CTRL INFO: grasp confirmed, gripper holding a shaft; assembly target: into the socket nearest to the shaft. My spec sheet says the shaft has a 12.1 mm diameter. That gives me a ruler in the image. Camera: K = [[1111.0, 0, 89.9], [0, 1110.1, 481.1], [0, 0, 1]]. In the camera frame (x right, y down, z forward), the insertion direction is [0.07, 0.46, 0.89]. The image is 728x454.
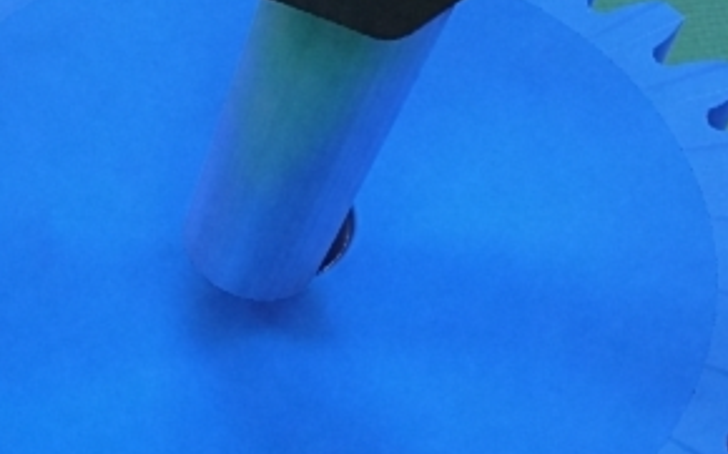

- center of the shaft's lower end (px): (250, 247)
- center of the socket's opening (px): (272, 217)
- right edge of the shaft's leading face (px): (318, 263)
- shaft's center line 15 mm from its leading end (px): (307, 113)
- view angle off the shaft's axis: 44 degrees
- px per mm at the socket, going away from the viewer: 8.5
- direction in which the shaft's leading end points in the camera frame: [-0.16, 0.48, 0.86]
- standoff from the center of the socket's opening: 4.1 mm
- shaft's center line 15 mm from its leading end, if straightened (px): (262, 115)
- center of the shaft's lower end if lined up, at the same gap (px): (276, 186)
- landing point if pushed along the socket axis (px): (247, 277)
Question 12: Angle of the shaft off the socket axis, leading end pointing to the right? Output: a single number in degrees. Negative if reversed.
-13
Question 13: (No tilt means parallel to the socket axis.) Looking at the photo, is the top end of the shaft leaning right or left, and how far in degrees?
Right, 13°
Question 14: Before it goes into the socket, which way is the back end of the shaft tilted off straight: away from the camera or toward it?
The back end is tilted 3° away from the camera.
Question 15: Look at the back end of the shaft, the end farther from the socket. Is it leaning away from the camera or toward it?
Away
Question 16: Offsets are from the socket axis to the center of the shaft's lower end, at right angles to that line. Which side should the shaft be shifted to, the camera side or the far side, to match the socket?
The far side, 7.0 mm.
